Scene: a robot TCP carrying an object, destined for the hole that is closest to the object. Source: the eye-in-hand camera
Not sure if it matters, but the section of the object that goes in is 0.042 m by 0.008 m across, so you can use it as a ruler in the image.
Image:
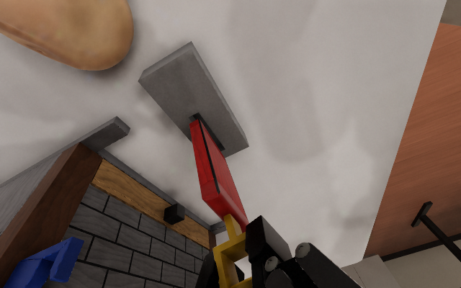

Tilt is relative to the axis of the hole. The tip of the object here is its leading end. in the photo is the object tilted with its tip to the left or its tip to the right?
left
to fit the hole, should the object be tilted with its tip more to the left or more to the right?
right
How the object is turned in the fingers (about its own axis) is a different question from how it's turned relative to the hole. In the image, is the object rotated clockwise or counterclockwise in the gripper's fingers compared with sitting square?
clockwise
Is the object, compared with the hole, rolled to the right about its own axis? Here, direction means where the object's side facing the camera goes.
yes
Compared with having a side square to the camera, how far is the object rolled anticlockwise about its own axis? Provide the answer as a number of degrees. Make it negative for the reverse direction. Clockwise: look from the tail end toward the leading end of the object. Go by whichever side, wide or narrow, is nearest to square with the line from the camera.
15
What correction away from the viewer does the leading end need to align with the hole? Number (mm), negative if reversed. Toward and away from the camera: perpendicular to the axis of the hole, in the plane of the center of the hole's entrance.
0.1
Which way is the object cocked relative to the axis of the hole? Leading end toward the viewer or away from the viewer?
away
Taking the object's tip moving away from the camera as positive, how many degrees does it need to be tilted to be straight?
-5°
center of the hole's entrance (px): (208, 134)
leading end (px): (208, 141)
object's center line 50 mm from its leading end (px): (223, 191)
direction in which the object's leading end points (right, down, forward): [-0.25, -0.55, 0.79]
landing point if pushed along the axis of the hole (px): (207, 134)
